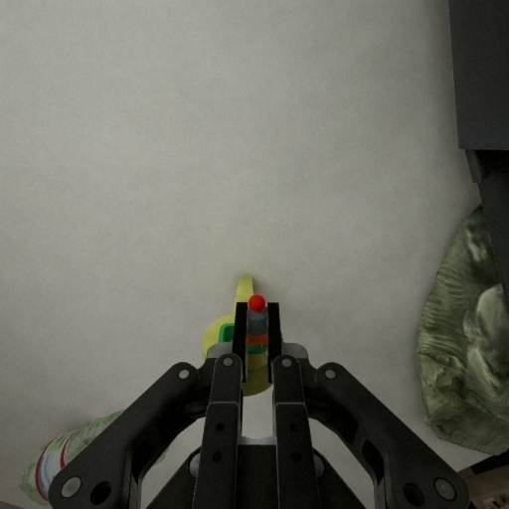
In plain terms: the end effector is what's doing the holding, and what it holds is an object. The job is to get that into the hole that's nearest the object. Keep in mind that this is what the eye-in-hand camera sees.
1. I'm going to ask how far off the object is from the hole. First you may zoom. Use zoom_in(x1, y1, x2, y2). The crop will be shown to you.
zoom_in(180, 250, 310, 380)
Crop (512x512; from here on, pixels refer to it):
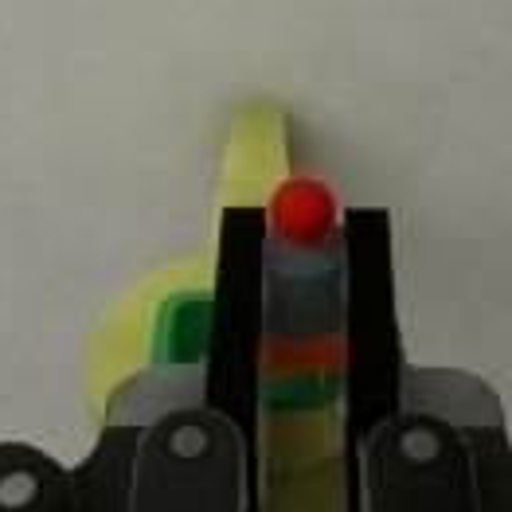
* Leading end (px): (303, 339)
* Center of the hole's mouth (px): (245, 346)
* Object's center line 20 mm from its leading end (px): (302, 241)
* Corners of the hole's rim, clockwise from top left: (174, 299), (321, 299), (325, 399), (161, 399)
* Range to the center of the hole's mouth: 18.4 cm
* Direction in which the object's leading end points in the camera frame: [0.01, 0.86, 0.52]
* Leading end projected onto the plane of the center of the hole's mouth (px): (303, 349)
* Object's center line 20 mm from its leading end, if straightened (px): (304, 235)
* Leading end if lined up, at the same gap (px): (245, 336)
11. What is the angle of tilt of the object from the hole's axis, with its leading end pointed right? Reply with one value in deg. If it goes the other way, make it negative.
1
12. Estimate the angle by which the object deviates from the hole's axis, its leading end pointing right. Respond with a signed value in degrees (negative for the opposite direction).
1
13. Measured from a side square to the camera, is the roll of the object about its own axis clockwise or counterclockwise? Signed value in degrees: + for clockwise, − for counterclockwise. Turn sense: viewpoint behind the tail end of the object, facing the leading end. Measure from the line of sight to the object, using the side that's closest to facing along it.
-5
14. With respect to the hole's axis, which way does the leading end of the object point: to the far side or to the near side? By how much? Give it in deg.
4° to the far side
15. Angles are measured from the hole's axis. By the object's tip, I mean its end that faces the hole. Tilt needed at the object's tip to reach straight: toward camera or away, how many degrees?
Toward, 4°
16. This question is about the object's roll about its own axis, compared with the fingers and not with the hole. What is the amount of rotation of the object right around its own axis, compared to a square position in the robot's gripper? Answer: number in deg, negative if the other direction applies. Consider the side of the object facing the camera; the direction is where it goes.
6
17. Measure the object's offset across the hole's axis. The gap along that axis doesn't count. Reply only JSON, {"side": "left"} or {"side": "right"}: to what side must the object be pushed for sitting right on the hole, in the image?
{"side": "left"}
